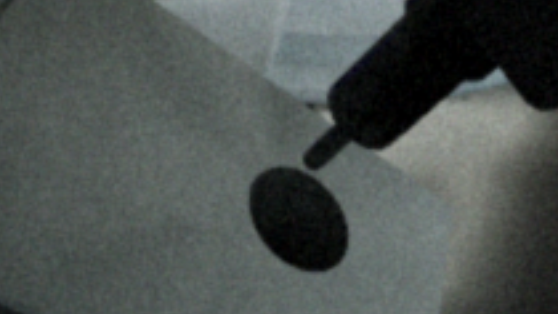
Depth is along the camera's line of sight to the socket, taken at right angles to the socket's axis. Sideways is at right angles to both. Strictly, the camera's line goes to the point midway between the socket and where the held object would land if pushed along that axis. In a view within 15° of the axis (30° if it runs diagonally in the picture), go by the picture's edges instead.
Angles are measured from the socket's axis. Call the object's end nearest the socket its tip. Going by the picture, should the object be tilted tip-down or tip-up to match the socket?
tip-up

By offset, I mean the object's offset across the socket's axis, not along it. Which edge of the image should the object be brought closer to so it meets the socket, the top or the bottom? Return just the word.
bottom

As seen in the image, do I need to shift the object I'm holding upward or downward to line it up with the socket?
downward

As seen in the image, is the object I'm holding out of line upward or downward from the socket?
upward
